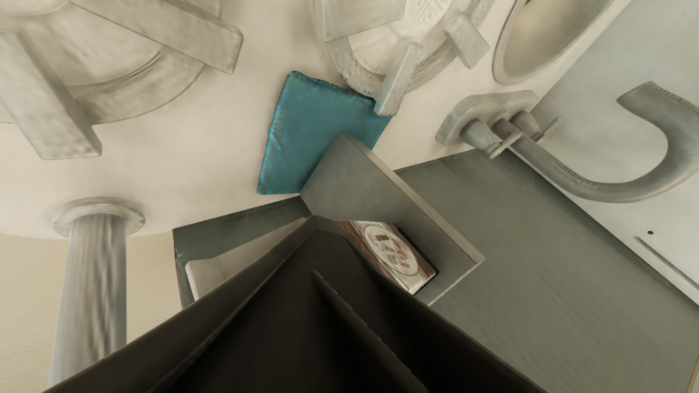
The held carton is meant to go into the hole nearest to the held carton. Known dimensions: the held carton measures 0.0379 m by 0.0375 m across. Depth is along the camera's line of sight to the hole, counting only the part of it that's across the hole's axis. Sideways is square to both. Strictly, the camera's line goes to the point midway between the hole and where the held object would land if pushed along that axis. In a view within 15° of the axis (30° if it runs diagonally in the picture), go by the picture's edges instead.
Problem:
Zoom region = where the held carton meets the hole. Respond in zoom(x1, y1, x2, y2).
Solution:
zoom(300, 160, 480, 340)
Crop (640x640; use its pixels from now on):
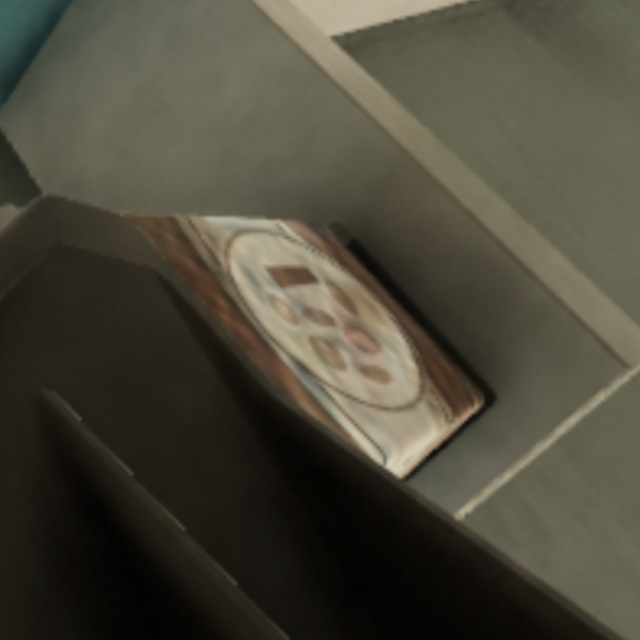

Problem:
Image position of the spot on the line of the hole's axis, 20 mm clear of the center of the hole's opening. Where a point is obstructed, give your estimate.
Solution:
(274,394)

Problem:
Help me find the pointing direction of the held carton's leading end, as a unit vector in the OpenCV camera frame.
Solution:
[0.56, 0.11, 0.82]

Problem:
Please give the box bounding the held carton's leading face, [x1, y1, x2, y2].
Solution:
[183, 217, 488, 551]

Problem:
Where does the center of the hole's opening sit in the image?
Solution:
(337,376)

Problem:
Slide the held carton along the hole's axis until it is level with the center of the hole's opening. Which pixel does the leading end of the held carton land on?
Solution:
(338,375)

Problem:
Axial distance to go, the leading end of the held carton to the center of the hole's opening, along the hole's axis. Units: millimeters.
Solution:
7 mm

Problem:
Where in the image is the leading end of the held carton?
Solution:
(319,380)

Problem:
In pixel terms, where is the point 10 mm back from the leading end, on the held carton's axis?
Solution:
(292,389)

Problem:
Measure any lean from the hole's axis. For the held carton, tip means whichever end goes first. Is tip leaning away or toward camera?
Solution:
away

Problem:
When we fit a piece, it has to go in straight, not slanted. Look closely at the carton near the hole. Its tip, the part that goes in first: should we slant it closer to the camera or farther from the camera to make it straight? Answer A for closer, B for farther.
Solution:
A

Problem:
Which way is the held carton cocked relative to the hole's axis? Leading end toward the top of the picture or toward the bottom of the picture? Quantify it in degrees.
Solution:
1 degree up
